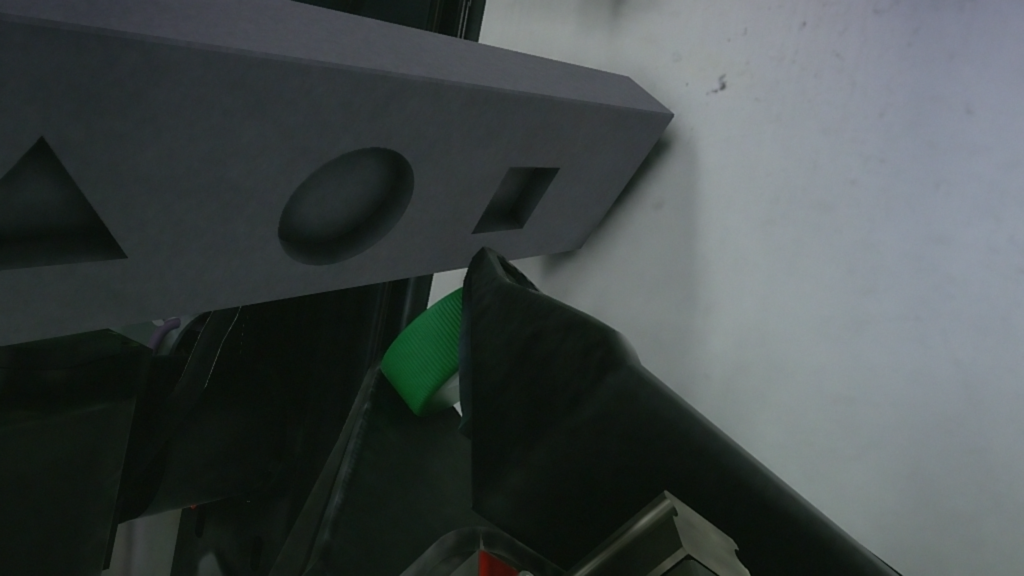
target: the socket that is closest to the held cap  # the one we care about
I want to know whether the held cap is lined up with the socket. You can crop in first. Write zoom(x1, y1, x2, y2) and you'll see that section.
zoom(160, 30, 530, 400)
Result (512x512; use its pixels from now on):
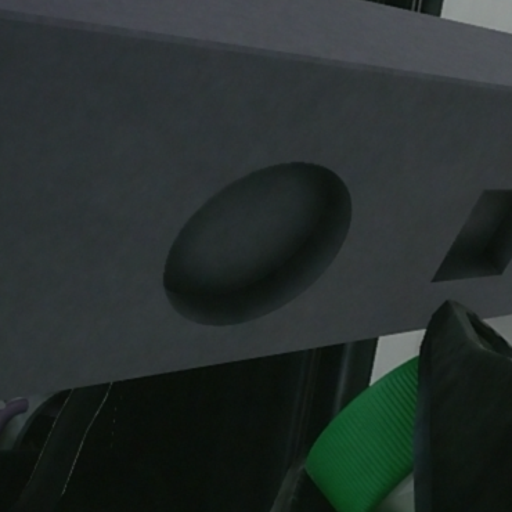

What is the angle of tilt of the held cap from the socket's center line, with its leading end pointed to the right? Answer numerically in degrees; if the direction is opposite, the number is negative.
0

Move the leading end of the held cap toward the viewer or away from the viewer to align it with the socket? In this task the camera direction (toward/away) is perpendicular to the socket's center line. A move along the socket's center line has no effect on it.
toward

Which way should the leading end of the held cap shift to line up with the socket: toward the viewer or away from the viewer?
toward

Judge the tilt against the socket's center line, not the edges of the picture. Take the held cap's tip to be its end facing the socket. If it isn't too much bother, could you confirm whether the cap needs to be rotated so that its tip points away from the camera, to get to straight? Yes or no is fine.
Yes

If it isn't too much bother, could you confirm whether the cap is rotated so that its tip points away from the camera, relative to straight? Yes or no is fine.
No

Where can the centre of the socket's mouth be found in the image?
(263, 248)

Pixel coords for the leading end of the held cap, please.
(387, 411)

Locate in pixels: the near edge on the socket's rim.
(218, 191)

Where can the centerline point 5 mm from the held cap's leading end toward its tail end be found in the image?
(407, 436)

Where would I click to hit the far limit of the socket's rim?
(300, 294)

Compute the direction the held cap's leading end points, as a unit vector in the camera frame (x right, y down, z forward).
[-0.63, -0.73, 0.27]

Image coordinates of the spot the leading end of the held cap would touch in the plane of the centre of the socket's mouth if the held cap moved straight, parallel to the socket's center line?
(270, 264)
